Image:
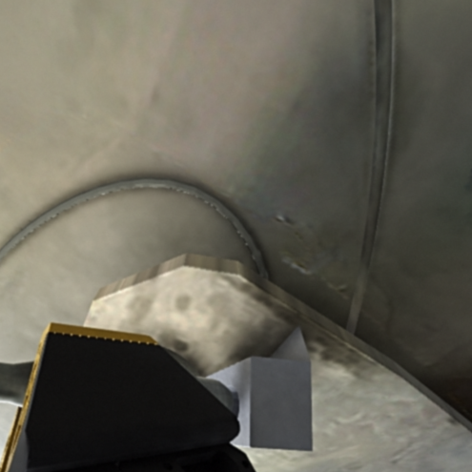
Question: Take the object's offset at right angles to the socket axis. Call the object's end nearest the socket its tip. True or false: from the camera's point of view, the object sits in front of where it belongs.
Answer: True

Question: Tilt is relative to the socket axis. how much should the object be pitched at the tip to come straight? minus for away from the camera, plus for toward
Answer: +24°

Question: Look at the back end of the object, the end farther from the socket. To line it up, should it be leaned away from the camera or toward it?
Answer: Away

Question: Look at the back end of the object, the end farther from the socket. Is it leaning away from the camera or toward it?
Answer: Toward it

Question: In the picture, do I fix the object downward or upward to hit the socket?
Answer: Fix it downward in the picture.

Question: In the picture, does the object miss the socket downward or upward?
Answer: It misses upward in the picture.
